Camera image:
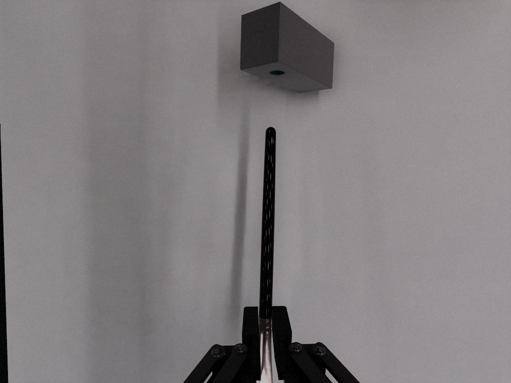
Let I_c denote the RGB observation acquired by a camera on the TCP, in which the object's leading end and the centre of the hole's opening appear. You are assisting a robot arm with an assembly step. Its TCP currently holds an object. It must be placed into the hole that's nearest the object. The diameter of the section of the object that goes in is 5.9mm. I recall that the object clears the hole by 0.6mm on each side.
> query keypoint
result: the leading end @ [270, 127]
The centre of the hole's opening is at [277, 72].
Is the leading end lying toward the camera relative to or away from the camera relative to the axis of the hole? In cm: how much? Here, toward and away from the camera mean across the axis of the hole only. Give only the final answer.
Away, 0.2 cm
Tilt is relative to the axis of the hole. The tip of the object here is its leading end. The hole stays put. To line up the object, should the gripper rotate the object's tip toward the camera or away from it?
Rotate the tip 6° toward the camera.
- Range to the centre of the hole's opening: 18.0 cm
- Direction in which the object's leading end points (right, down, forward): [0.03, -1.00, 0.04]
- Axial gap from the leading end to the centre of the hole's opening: 2.8 cm
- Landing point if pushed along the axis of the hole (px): [272, 74]
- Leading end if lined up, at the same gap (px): [275, 126]
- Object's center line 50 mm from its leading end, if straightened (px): [267, 219]
